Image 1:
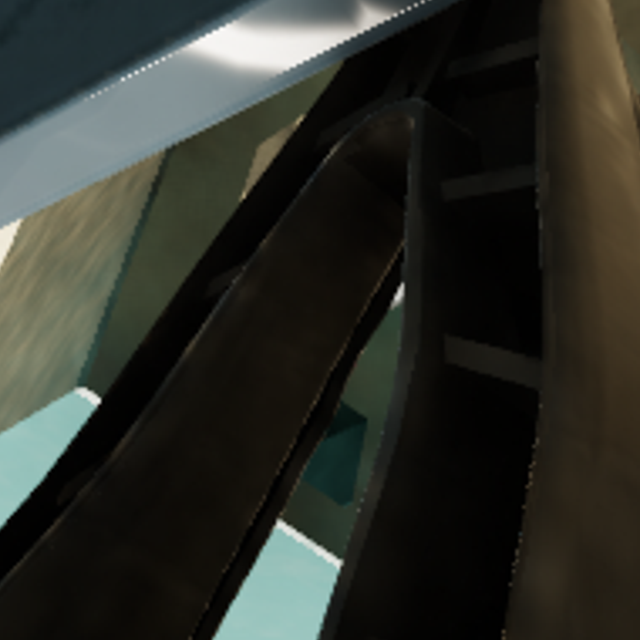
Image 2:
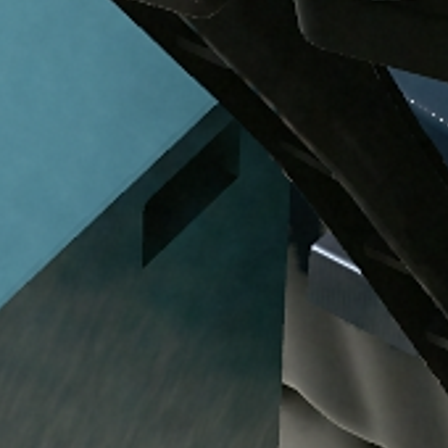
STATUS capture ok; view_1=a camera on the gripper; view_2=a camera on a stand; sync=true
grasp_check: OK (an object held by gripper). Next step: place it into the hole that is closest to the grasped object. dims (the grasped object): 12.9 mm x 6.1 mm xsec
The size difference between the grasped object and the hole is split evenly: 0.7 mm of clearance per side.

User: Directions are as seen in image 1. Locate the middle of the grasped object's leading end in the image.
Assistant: [317, 233]
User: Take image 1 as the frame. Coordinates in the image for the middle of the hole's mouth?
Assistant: [286, 412]
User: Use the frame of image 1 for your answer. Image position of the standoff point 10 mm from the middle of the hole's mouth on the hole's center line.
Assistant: [381, 364]
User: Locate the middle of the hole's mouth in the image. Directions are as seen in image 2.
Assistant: [191, 190]
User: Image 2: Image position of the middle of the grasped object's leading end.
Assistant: [351, 233]
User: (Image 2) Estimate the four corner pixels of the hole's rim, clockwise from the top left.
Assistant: [143, 204], [241, 111], [238, 176], [142, 269]
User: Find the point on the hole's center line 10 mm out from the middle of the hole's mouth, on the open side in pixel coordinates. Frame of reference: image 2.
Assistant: [289, 238]
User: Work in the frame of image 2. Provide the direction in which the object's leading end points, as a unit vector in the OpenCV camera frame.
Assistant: [-0.77, -0.43, 0.48]
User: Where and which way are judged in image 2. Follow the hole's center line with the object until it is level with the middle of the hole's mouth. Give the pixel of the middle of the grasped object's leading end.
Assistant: [244, 182]
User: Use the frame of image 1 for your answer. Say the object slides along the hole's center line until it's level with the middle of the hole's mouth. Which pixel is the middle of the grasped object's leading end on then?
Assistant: [218, 293]
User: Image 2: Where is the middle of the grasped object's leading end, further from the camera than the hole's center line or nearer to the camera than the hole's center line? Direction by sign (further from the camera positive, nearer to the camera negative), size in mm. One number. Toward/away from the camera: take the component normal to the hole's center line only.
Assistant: 9.2
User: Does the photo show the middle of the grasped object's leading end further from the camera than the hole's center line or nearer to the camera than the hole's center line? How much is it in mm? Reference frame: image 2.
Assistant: 9.2 mm further
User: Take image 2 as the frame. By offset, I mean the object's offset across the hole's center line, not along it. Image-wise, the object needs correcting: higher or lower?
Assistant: Lower
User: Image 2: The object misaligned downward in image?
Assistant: No
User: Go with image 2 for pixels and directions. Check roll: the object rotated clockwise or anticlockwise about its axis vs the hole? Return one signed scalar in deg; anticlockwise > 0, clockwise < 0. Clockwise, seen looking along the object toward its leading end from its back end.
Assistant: -1
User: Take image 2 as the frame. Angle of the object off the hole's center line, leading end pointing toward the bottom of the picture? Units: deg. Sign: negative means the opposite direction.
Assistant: -1
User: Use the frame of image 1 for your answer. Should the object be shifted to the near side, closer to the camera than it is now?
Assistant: No
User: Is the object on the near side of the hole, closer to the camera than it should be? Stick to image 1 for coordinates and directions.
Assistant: Yes
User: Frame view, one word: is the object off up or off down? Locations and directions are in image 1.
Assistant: up
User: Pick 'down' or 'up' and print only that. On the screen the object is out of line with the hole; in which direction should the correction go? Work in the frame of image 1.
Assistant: down
